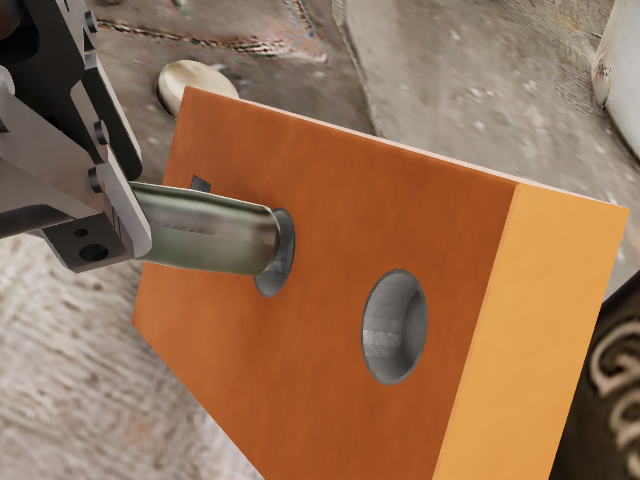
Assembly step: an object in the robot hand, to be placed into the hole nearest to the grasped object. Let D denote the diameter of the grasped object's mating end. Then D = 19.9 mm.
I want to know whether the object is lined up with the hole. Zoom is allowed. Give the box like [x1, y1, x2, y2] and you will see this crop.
[120, 150, 330, 360]
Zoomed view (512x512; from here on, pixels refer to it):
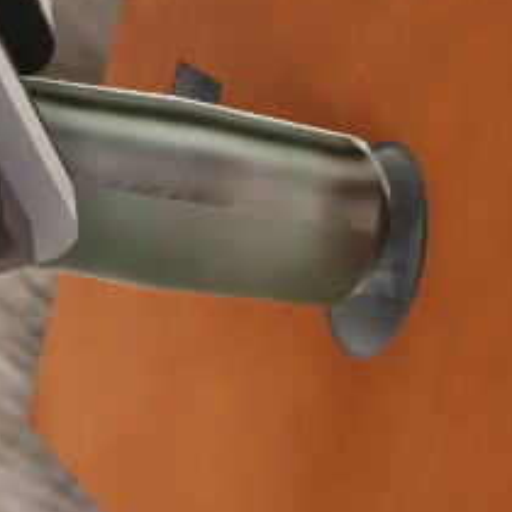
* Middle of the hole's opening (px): x=373, y=249
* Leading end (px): x=363, y=226
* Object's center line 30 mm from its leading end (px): x=111, y=185
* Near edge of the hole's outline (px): x=420, y=257
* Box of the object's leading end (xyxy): [331, 153, 397, 299]
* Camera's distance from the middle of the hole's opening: 25.5 cm
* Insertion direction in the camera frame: [0.86, 0.15, 0.49]
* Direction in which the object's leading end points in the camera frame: [0.87, 0.15, 0.47]
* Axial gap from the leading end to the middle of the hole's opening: 3 mm
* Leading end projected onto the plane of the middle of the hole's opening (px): x=384, y=229
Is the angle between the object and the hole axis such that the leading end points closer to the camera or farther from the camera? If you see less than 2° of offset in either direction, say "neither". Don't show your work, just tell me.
neither
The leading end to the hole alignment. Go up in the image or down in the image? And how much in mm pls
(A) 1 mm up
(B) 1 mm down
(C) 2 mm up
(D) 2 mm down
D
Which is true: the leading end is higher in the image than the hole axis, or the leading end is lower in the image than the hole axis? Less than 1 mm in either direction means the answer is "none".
Higher
